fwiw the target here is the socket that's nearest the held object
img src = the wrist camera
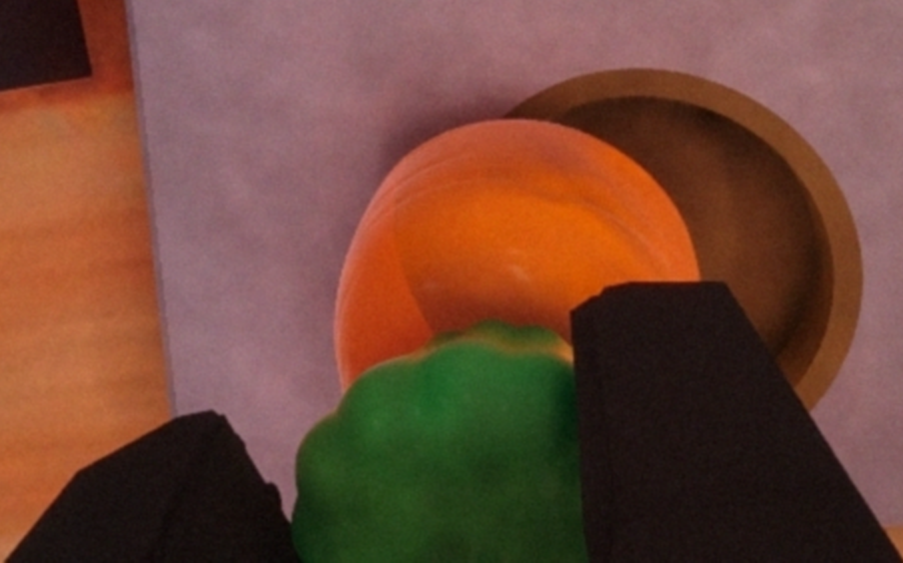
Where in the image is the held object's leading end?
[521, 278]
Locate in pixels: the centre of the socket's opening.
[640, 280]
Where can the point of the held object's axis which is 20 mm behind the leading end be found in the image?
[505, 379]
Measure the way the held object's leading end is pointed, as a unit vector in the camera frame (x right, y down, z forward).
[0.12, -0.31, 0.94]
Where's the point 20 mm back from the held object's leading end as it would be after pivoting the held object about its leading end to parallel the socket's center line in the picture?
[509, 346]
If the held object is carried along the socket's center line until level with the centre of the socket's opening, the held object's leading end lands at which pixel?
[524, 262]
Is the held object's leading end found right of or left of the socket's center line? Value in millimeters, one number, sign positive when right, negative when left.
-13.0
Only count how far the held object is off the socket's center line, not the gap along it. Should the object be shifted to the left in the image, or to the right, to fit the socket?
It should be shifted to the right.
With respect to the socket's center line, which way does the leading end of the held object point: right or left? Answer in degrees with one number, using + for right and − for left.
1
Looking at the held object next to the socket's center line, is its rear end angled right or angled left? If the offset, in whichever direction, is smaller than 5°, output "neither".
neither
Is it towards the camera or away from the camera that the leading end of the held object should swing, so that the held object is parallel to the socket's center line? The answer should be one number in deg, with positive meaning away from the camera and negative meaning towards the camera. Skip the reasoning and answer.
9
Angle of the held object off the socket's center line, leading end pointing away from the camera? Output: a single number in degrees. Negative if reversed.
-9
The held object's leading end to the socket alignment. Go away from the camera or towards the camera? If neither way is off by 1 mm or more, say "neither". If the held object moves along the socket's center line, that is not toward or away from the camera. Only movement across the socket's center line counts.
Away
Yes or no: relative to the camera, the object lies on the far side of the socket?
No
